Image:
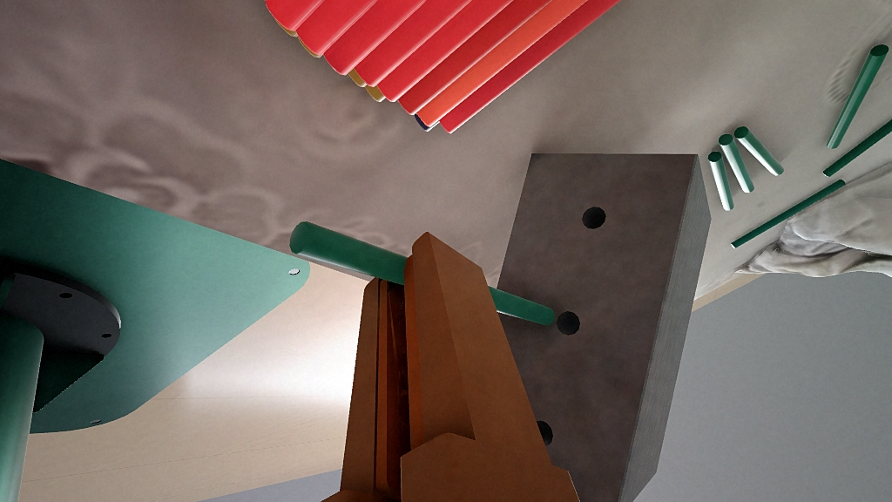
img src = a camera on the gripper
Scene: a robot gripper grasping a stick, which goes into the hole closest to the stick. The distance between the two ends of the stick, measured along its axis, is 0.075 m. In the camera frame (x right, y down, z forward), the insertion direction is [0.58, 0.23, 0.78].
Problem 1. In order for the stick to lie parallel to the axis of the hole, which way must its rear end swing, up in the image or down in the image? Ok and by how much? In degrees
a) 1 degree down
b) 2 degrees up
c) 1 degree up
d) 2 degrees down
d
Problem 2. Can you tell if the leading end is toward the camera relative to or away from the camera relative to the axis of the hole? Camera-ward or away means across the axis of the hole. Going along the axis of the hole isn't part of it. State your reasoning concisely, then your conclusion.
Leading end at (546, 316), hole at (568, 323)
Gap along the axis ≈ 0.6 mm
Pushed straight in, it lands at (547, 316)
Its miss has a component of 21.4 px away from the camera
Scale that way ≈ 3.6 px/mm
Offset = 21.4 / 3.6 = 5.9 mm
=> Away
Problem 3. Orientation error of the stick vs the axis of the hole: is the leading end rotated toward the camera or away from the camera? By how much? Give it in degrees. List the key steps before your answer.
If it were straight, the stick would be seen about 22° from end-on
It's seen about 28° from end-on
Its rear end leans 28 - 22 = 6° away from the camera, so its leading end points toward the camera
=> Toward, 6 degrees
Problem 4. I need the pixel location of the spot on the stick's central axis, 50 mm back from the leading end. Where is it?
(421, 276)
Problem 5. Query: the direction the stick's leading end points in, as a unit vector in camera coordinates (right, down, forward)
[0.65, 0.27, 0.71]
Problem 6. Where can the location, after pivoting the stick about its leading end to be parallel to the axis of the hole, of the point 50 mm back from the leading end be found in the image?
(438, 288)
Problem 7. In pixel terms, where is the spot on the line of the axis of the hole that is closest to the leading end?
(567, 323)
